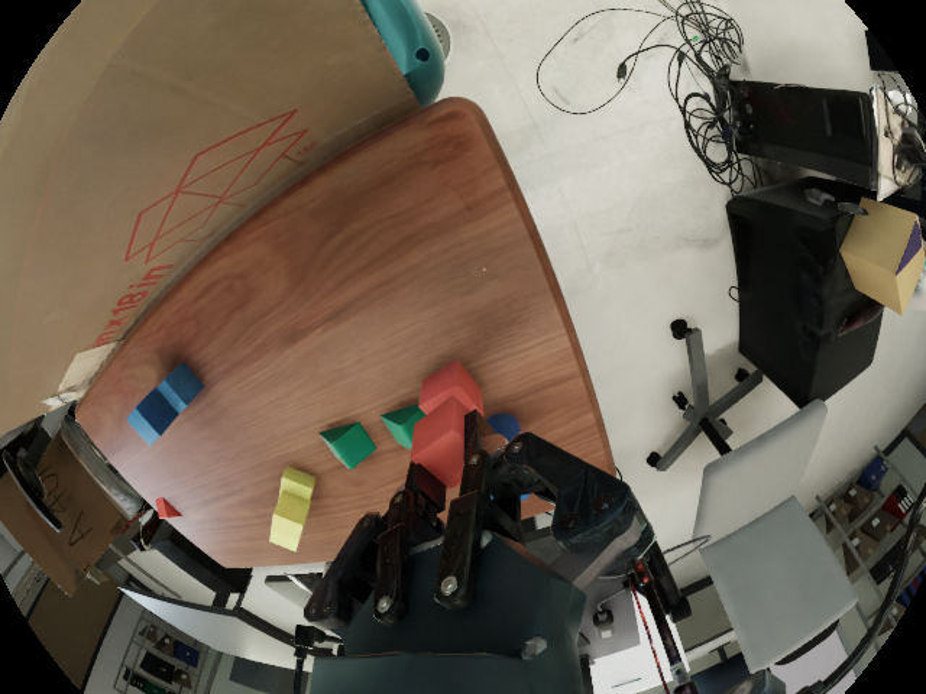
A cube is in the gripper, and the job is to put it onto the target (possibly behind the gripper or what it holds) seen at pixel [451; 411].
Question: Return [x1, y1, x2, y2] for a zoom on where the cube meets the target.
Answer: [370, 330, 530, 490]
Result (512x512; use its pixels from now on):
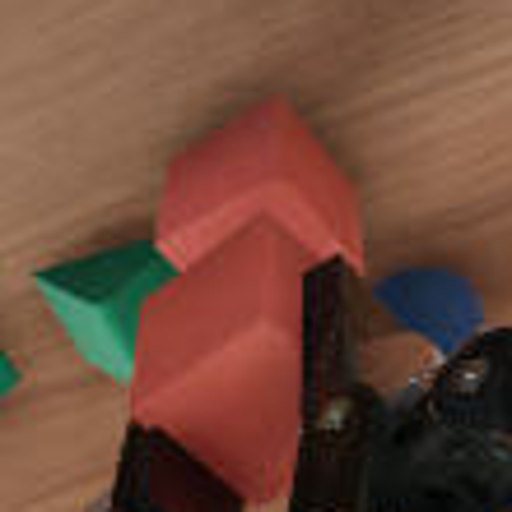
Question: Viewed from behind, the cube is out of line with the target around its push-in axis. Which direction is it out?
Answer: Counterclockwise
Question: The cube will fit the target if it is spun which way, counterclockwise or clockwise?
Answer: clockwise
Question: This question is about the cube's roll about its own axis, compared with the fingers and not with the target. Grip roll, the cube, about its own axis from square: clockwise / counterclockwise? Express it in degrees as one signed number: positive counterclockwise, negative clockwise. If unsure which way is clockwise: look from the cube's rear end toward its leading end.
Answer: 5
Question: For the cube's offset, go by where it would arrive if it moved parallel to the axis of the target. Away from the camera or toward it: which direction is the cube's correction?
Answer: Away from the camera.
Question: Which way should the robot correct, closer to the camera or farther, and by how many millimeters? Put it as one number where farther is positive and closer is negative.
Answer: +7.9 mm
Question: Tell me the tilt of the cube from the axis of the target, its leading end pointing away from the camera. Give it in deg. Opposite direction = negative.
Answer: 3
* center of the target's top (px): (261, 262)
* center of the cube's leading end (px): (260, 306)
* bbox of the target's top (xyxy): [151, 172, 368, 341]
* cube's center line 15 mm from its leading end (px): (262, 362)
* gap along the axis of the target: 22.3 mm
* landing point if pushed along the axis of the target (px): (261, 229)
